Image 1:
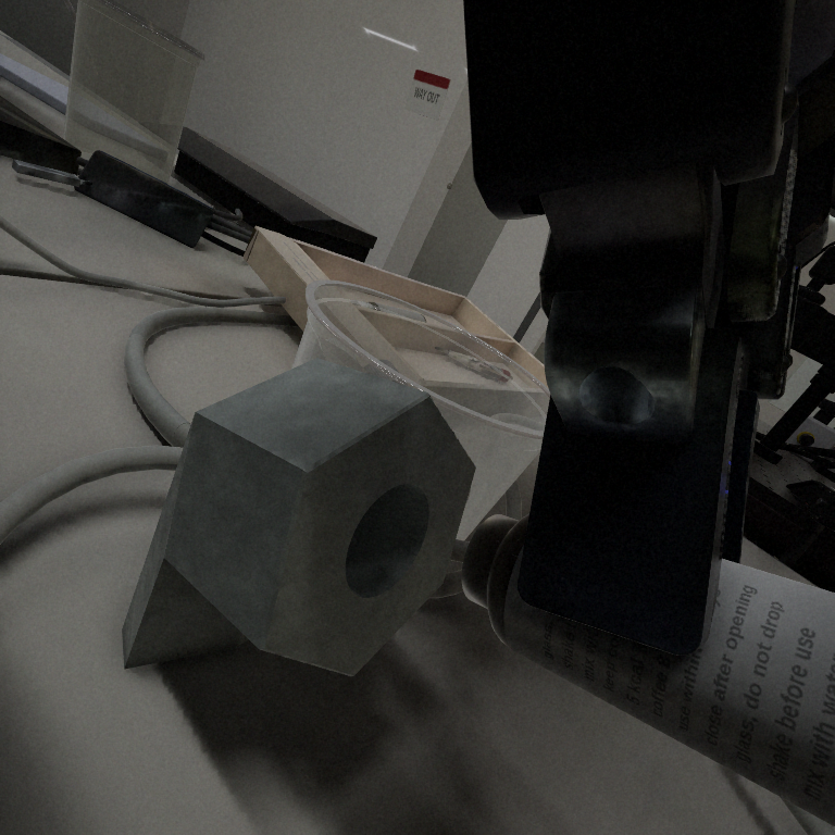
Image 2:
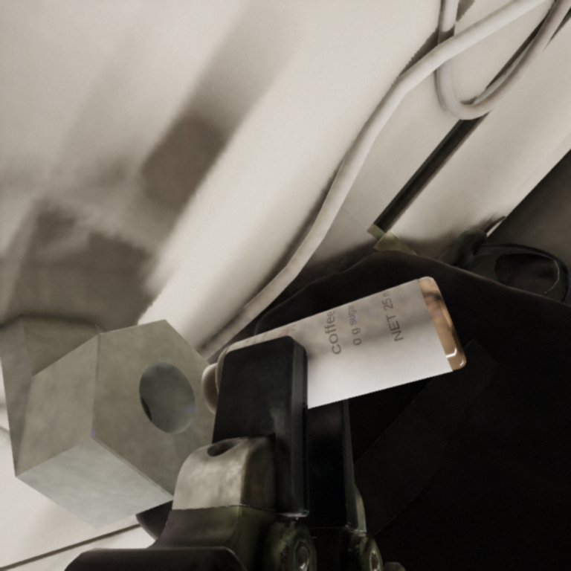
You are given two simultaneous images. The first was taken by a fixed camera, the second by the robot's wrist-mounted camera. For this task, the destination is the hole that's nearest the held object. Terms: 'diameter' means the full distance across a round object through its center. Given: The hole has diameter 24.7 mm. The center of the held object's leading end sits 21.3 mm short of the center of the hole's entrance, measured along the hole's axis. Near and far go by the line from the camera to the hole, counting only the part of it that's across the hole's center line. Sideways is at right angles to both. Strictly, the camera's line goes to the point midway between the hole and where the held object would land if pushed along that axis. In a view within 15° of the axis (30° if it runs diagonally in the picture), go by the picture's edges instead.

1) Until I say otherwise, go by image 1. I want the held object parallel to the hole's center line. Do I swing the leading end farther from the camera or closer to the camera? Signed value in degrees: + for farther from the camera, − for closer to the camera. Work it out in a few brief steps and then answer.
If it were straight, the held object would be seen about 68° from end-on
It's seen about 61° from end-on
Its rear end leans 68 - 61 = 7° closer to the camera, so its leading end points farther from the camera
Answer: -7
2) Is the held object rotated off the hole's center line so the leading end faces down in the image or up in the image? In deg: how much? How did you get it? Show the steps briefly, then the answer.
Leading end at (488, 557)
30 mm back along its center line: (668, 632)
If it were straight, that would be at (666, 650)
The difference has a component of 15.3 px up in the image
At about 7.24 px/mm, that's 15.3 / 7.24 = 2.1 mm
Its rear end leans asin(2.1 / 30) = 4° that way, so its leading end points down in the image
Answer: down, 4 degrees
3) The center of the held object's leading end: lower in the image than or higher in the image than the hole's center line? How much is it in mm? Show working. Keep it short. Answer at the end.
Leading end at (488, 557), hole at (390, 540)
Gap along the axis ≈ 21.3 mm
Pushed straight in, it lands at (400, 511)
Its miss has a component of 30.2 px up in the image
Scale that way ≈ 5.0 px/mm
Offset = 30.2 / 5.0 = 6.0 mm
Answer: higher, 6.0 mm
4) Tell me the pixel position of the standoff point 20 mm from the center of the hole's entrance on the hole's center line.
(471, 587)
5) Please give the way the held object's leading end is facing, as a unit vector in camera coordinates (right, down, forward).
[-0.73, -0.16, 0.66]
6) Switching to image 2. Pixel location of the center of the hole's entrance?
(169, 396)
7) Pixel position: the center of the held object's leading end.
(217, 390)
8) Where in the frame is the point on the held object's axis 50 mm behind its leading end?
(372, 342)
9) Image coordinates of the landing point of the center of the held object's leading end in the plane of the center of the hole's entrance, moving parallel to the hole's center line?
(168, 414)
